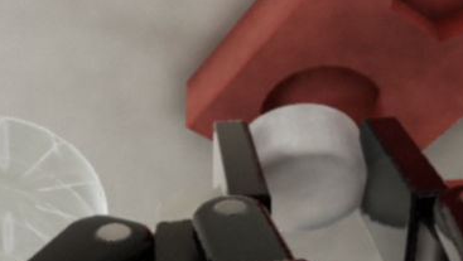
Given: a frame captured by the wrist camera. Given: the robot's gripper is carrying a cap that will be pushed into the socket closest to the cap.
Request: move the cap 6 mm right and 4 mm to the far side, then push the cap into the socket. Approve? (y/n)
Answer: No. Tilt the cap's back end 4° to the near side, pivoting on its leading end. Then make that move, and push it straight in.
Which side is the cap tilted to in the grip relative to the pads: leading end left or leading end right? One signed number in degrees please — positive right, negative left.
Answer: 2
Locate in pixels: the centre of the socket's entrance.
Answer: (321, 116)
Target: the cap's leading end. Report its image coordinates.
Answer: (298, 150)
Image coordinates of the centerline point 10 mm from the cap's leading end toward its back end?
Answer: (303, 184)
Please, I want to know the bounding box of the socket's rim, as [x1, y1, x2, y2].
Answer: [259, 65, 384, 161]
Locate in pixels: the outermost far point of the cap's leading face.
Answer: (304, 190)
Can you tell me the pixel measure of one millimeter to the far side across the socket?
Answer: 3.3
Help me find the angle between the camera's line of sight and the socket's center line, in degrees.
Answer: 40°
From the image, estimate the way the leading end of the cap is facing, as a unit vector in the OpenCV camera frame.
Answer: [-0.01, -0.74, 0.67]
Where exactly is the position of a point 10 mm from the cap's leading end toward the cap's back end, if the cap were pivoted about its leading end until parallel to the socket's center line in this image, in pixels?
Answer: (302, 182)
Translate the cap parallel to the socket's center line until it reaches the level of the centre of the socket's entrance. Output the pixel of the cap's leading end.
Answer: (292, 106)
